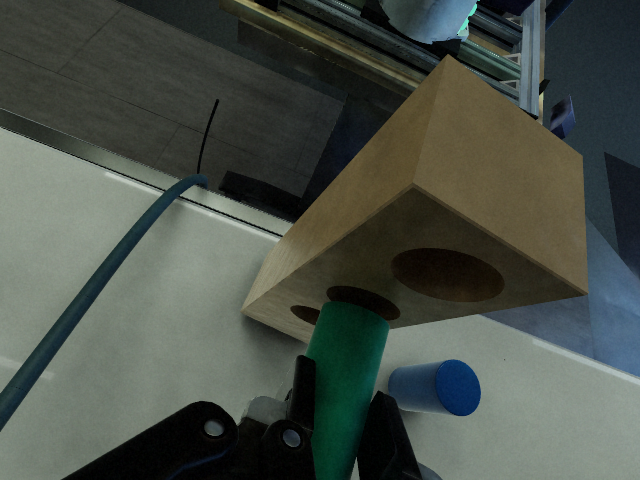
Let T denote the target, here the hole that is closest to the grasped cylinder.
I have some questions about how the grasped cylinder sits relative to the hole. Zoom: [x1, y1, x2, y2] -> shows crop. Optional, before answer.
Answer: [150, 190, 440, 480]
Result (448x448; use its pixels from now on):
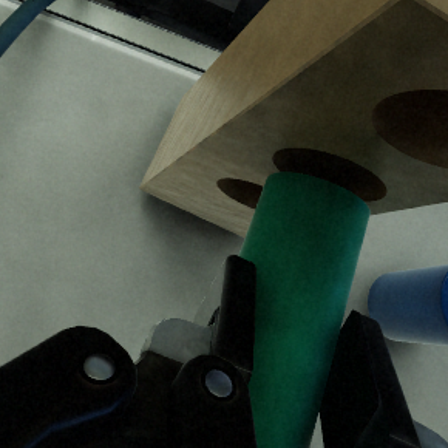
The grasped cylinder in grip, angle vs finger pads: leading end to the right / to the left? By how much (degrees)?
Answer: Left, 1°
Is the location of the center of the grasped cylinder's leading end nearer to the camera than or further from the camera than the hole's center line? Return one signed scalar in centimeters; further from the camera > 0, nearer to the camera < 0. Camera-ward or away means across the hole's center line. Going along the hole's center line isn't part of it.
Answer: 0.97
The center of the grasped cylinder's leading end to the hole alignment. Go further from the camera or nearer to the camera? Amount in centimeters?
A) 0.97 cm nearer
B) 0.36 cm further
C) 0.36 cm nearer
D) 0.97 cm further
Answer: A
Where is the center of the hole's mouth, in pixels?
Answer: [328, 176]
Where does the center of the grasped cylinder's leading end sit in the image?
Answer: [317, 195]
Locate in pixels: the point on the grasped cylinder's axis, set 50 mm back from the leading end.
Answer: [255, 394]
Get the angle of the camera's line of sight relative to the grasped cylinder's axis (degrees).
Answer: 73°
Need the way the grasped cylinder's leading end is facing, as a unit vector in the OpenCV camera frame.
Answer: [0.34, -0.82, 0.46]
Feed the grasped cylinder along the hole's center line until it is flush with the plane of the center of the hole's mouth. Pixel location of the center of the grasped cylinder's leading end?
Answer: [320, 186]
